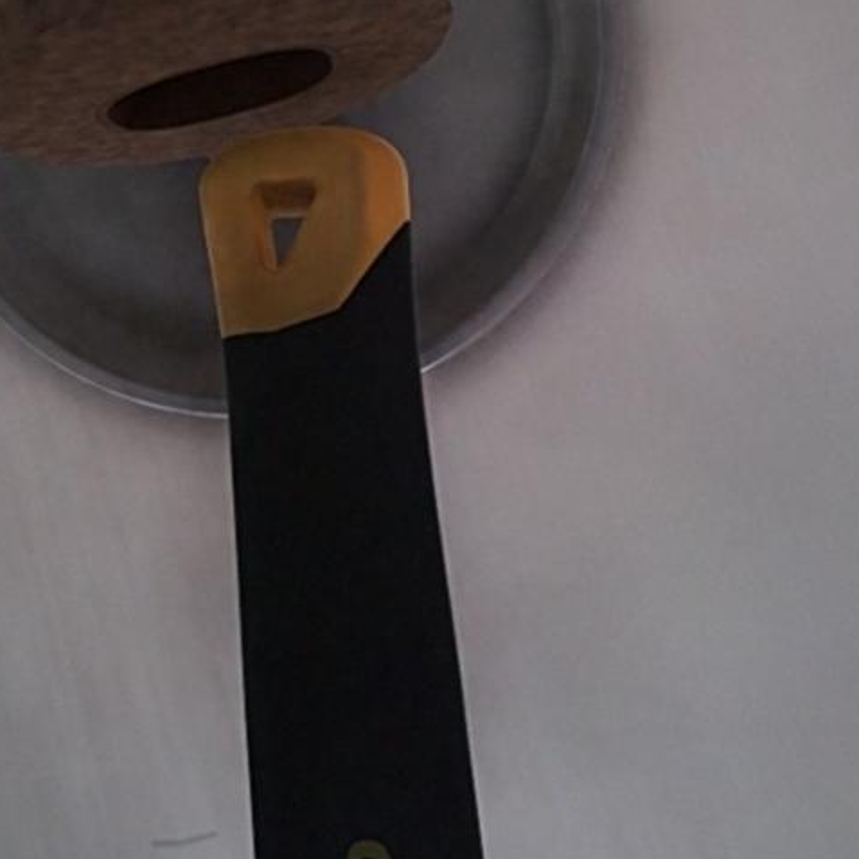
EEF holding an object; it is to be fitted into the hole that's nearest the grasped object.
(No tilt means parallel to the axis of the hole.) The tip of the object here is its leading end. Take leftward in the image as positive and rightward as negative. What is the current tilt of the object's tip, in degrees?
-9°
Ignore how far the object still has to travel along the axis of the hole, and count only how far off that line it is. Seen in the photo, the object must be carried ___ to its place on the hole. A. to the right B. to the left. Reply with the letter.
B
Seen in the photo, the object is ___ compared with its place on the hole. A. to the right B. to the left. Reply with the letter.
A
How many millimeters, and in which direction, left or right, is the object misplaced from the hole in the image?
11.4 mm, right
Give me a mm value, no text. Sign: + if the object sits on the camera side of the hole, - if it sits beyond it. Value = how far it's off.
-3.7
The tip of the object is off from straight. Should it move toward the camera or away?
toward
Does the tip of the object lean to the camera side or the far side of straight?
It leans to the far side, by 8°.
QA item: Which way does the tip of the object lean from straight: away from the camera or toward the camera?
The tip leans 8° away from the camera.
